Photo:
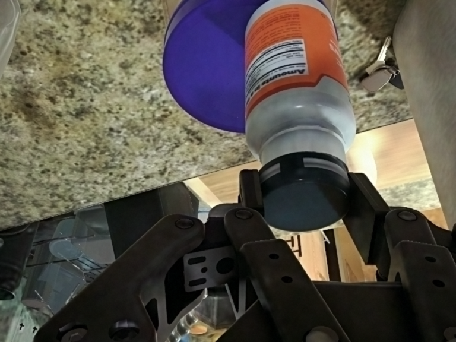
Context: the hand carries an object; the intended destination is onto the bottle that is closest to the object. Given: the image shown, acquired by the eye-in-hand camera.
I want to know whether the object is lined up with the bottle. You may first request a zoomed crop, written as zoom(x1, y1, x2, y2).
zoom(190, 60, 390, 260)
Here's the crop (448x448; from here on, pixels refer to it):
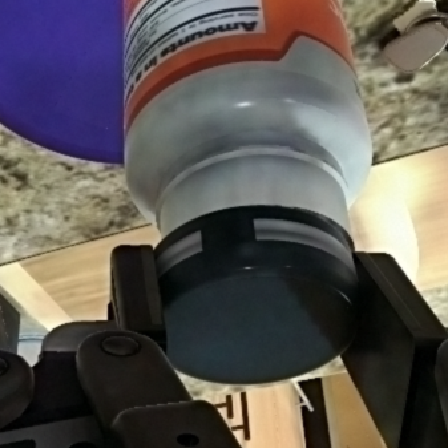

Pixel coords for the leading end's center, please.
(246, 271)

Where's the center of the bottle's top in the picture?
(257, 265)

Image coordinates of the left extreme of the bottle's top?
(161, 274)

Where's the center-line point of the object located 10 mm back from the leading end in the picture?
(251, 315)

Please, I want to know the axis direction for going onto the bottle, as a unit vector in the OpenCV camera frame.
[0.02, -0.80, 0.59]

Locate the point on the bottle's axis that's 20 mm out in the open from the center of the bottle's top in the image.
(267, 357)

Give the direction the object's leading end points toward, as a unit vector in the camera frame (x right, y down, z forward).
[0.01, -0.78, 0.63]

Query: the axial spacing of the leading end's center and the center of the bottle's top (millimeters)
2 mm

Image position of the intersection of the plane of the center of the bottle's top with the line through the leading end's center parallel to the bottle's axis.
(245, 265)

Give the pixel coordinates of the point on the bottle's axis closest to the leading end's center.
(258, 272)

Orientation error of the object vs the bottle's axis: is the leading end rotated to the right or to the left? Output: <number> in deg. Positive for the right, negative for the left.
-1

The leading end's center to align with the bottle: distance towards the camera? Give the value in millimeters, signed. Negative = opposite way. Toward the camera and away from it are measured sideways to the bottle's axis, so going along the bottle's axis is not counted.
0

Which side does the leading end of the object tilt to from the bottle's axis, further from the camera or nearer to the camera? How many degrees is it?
further, 2°

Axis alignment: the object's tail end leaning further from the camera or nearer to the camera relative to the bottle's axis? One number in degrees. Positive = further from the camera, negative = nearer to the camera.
-2
